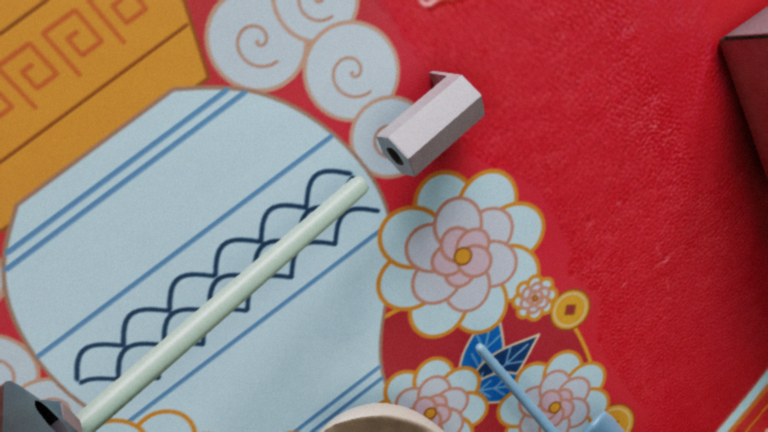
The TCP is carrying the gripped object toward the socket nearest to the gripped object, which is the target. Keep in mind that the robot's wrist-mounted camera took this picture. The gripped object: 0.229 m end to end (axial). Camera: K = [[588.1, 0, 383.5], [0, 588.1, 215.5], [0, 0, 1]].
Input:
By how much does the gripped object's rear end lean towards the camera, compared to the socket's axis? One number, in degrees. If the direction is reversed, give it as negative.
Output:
+15

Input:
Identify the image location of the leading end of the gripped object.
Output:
(363, 181)

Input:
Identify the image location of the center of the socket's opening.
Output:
(395, 156)

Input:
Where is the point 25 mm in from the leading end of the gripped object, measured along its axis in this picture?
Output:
(306, 231)

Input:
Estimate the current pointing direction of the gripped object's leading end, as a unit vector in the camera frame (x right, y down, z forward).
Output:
[0.65, -0.60, 0.46]

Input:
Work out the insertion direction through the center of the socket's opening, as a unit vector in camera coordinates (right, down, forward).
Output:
[0.73, -0.65, 0.21]

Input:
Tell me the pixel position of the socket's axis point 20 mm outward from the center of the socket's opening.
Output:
(347, 197)

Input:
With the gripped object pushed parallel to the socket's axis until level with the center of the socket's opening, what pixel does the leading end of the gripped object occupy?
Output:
(394, 155)

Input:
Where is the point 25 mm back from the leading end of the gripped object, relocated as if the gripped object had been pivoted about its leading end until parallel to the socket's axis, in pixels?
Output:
(302, 234)

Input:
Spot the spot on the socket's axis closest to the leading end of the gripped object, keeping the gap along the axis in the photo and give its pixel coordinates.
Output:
(364, 182)
